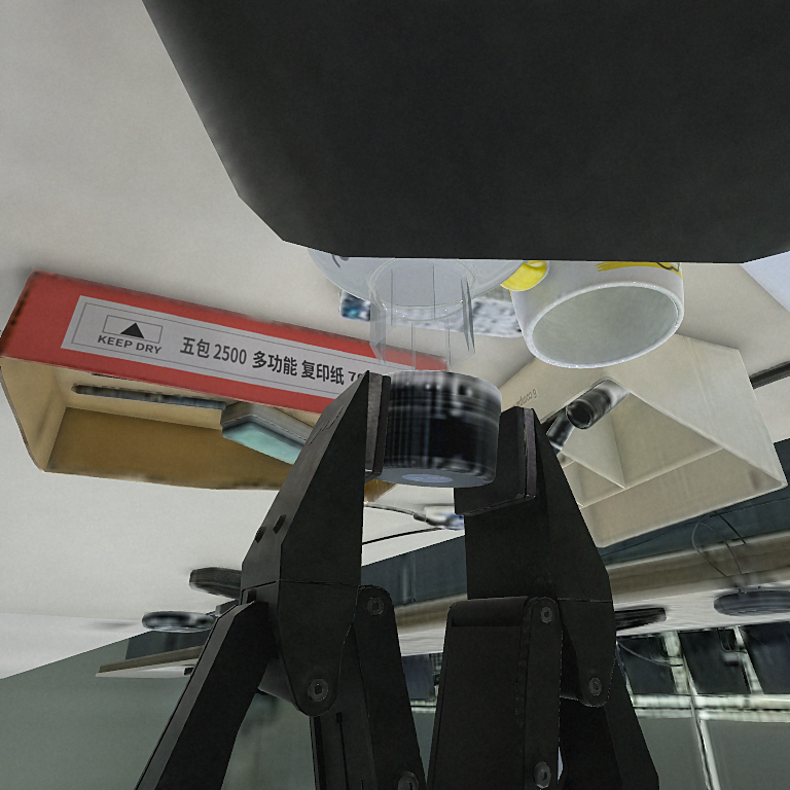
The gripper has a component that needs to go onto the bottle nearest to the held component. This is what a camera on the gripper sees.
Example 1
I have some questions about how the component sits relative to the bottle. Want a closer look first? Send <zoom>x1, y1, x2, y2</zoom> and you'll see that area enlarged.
<zoom>330, 200, 630, 500</zoom>
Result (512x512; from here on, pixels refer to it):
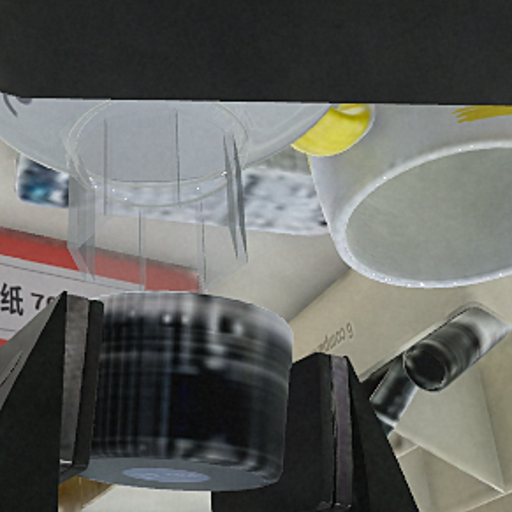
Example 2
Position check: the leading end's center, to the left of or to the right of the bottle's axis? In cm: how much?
right, 0.20 cm
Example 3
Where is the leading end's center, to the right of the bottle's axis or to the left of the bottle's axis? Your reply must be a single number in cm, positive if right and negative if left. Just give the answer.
0.20
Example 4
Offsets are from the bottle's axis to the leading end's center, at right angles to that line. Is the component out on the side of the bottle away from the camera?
No
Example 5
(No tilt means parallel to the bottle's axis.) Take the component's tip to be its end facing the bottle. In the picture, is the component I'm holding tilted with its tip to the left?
No
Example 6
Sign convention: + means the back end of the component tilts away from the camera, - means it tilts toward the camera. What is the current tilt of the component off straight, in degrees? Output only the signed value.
+10.7
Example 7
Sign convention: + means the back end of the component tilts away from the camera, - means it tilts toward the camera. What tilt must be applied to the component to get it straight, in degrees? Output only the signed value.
-10.7
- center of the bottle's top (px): [158, 256]
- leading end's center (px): [174, 328]
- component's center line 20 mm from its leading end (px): [165, 473]
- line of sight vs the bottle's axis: 57.9°
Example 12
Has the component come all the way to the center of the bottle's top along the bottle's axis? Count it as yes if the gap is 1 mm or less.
no
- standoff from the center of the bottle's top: 1.29 cm
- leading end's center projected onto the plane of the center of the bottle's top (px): [171, 248]
